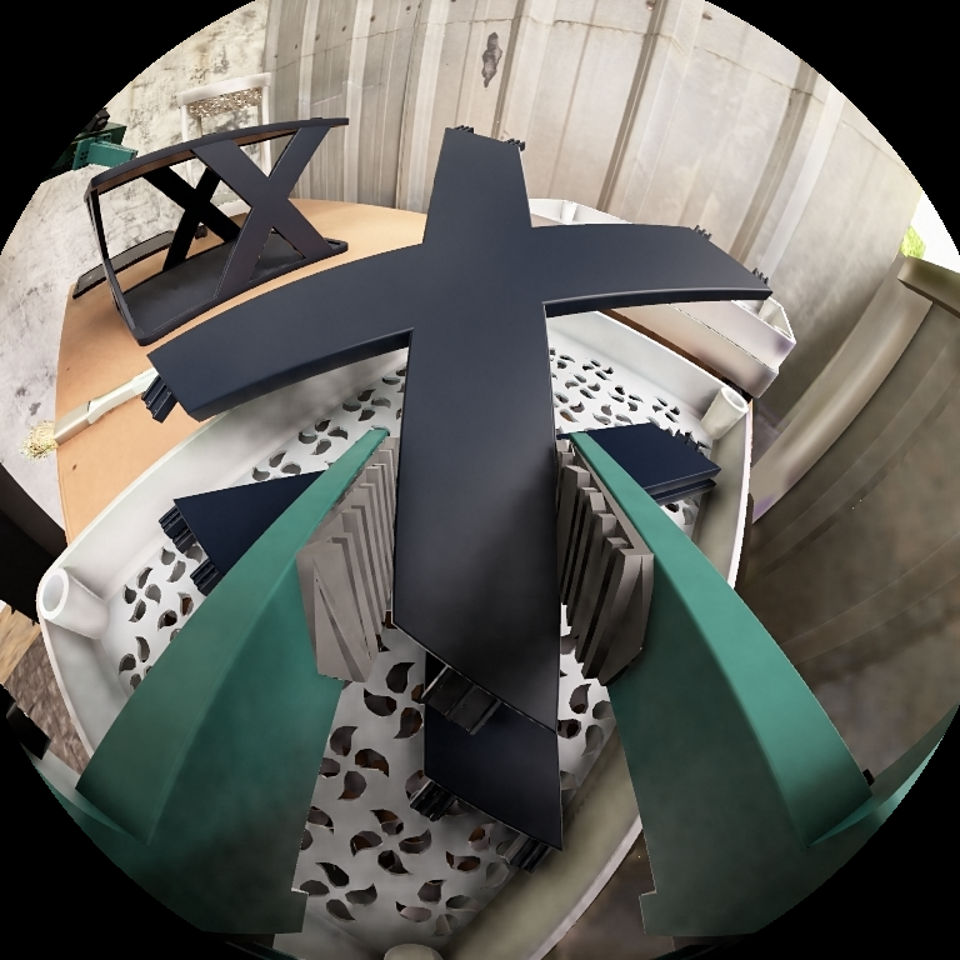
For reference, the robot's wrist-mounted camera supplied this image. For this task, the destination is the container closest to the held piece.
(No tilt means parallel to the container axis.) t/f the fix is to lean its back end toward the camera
false
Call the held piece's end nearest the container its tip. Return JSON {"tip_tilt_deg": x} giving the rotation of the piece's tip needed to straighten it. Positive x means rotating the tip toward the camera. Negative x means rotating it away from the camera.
{"tip_tilt_deg": 24}
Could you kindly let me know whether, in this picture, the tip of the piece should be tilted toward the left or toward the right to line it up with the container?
The tip should be tilted toward the left.
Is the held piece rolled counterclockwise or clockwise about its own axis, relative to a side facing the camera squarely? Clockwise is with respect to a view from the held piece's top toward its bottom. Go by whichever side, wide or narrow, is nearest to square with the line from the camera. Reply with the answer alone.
clockwise
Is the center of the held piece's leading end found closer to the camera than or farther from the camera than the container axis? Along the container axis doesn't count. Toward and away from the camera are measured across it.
farther
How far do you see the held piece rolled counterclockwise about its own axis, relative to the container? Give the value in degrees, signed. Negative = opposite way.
0
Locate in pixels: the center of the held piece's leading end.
(477, 287)
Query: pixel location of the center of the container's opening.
(482, 466)
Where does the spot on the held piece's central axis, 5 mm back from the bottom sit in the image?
(478, 274)
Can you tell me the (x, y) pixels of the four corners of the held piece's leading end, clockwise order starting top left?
(140, 386), (457, 133), (766, 291), (523, 754)
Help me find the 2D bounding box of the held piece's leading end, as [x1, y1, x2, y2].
[140, 133, 766, 754]
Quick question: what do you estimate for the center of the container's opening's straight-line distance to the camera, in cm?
10.7 cm
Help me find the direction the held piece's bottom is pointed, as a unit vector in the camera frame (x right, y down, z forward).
[-0.03, 0.24, 0.97]
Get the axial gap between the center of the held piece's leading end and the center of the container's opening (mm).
42.1 mm
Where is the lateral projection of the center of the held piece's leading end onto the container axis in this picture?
(510, 341)
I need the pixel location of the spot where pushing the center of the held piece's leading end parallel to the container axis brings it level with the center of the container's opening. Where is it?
(462, 400)
